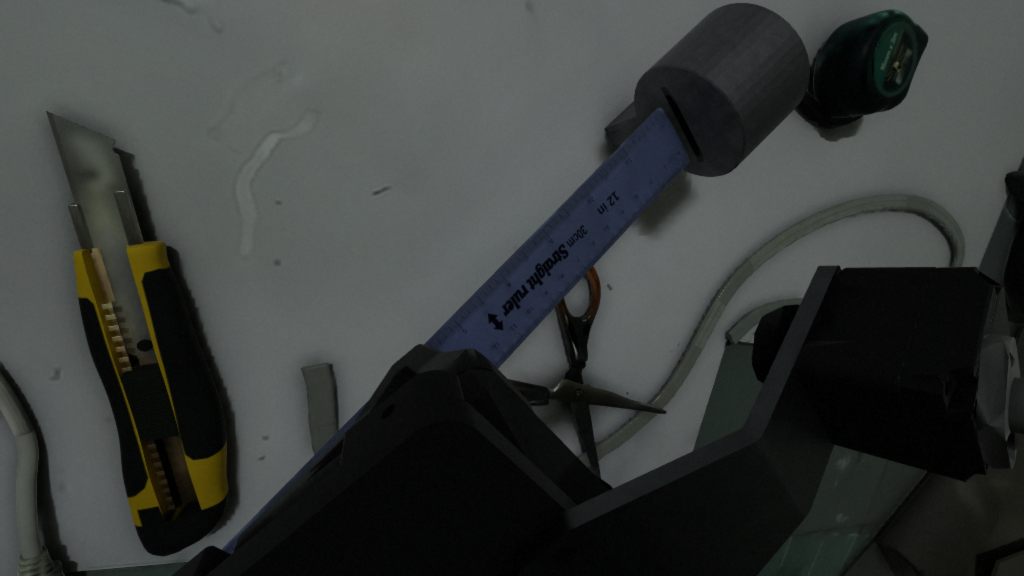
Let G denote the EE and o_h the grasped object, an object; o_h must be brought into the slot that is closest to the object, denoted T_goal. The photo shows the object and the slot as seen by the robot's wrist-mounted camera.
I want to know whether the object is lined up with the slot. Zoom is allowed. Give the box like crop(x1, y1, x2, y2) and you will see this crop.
crop(470, 30, 720, 280)
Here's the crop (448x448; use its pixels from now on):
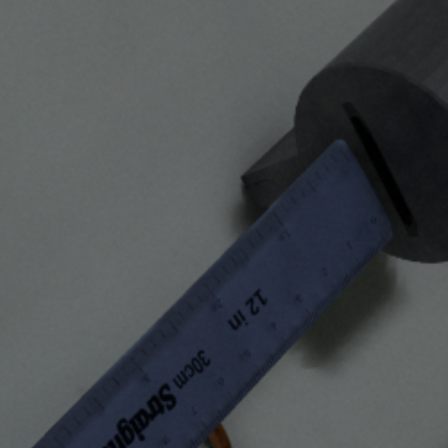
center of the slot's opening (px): (383, 172)
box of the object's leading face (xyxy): [340, 138, 395, 231]
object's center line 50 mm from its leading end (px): (245, 316)
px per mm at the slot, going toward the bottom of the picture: 3.9
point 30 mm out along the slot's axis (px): (303, 249)
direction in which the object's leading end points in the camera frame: [0.68, -0.71, 0.19]
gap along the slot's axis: 4.3 mm
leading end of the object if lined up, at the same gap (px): (372, 183)
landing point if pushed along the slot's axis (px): (380, 175)
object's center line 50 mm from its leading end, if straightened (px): (234, 315)
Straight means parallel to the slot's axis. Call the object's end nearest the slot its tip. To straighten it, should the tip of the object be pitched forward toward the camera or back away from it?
The tip should be pitched forward toward the camera.
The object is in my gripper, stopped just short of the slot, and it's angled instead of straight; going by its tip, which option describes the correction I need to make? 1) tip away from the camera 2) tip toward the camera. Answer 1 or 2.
2
